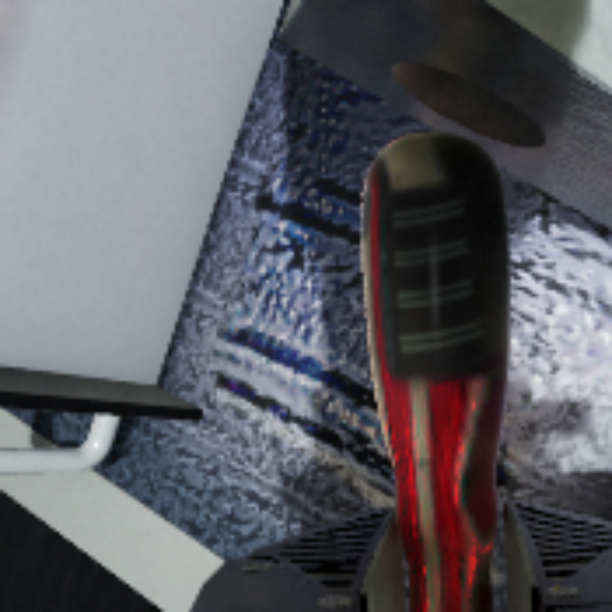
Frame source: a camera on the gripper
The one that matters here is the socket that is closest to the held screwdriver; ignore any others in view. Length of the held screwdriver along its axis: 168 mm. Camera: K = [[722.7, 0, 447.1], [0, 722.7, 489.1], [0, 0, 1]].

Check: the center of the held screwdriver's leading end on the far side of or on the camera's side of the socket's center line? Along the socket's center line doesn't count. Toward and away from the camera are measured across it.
far side
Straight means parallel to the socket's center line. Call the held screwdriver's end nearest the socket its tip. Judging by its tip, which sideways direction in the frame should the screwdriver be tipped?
Right
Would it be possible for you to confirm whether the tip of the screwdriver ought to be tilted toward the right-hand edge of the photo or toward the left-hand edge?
It ought to be tilted toward the right-hand edge.
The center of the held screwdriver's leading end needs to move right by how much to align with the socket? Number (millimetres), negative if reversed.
+5
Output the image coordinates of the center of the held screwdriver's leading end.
[430, 134]
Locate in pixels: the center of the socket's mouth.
[469, 108]
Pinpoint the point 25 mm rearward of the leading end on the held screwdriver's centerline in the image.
[436, 257]
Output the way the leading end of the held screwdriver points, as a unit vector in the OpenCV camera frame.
[-0.05, -0.98, -0.21]
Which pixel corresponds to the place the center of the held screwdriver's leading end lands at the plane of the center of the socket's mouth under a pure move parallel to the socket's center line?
[441, 107]
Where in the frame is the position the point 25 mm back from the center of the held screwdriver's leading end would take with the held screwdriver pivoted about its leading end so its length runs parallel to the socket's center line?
[386, 248]
